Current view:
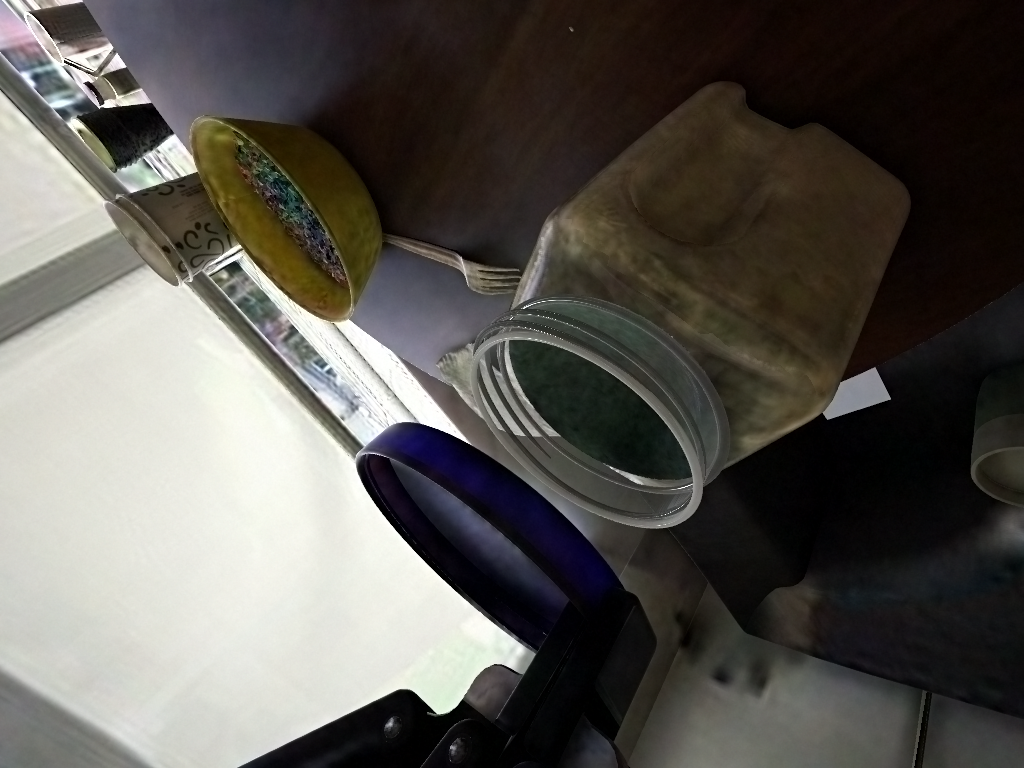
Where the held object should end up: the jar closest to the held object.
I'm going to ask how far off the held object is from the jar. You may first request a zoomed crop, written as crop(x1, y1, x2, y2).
crop(340, 188, 920, 768)
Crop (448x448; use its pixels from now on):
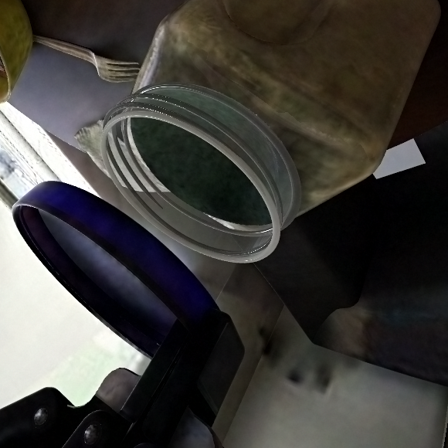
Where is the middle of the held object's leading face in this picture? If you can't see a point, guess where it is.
[122, 269]
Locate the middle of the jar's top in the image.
[178, 195]
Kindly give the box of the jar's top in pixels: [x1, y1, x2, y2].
[99, 114, 278, 263]
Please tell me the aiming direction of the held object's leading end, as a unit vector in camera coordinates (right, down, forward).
[0.60, -0.63, 0.50]
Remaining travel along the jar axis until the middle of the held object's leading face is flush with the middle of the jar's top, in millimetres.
33 mm
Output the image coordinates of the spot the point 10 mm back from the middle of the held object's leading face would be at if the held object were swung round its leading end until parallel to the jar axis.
[107, 288]
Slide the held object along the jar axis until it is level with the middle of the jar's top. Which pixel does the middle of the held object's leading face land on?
[166, 211]
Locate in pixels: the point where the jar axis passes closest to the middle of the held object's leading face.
[131, 257]
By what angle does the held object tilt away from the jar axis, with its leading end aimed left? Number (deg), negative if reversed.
-1.0
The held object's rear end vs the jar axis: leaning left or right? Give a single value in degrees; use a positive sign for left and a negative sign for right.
+1.0
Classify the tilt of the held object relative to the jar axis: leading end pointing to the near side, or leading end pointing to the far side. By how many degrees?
0.3 degrees to the far side
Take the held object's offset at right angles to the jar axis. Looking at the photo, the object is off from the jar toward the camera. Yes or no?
No
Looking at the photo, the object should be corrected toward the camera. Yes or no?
Yes
